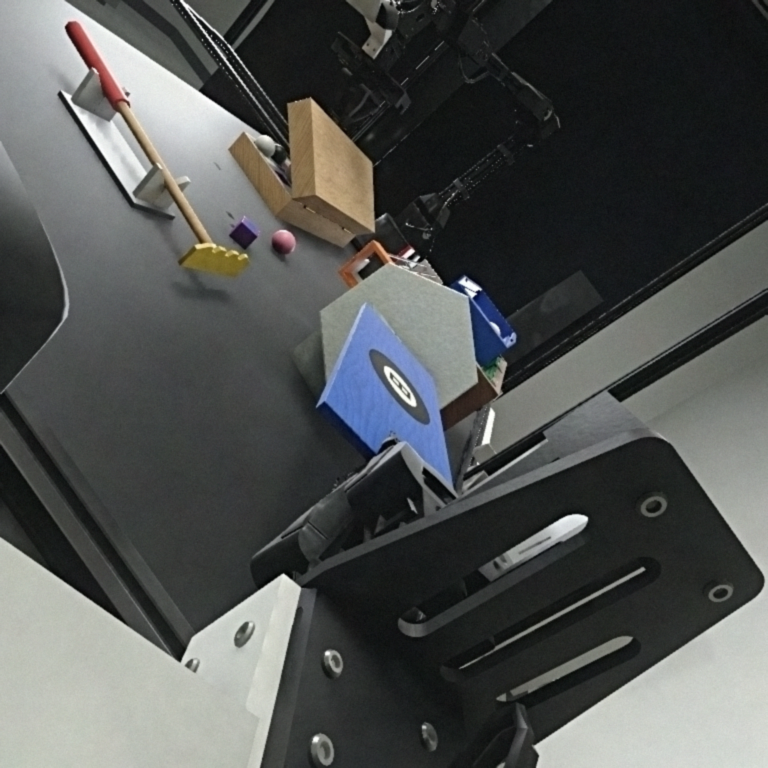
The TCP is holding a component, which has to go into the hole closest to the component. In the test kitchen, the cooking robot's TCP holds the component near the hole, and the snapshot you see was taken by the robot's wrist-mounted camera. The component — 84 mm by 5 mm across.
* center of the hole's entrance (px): (398, 346)
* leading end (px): (398, 343)
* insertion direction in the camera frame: [0.01, 0.06, 1.00]
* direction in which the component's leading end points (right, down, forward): [0.04, -0.36, 0.93]
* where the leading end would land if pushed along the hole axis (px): (398, 346)
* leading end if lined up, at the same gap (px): (398, 343)
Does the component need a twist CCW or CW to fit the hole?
It needs a 4.3° twist CW.
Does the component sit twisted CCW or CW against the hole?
It sits twisted 4.3° CCW.
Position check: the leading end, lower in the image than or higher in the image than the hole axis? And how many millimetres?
lower, 0.1 mm
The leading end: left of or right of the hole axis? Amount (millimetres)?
right, 0.3 mm
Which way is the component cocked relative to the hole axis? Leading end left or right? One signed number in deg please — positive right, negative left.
+1.7
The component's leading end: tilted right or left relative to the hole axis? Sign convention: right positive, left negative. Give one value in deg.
+1.7
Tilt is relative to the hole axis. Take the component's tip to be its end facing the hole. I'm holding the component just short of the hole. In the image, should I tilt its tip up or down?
Down
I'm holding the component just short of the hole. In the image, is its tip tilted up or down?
Up
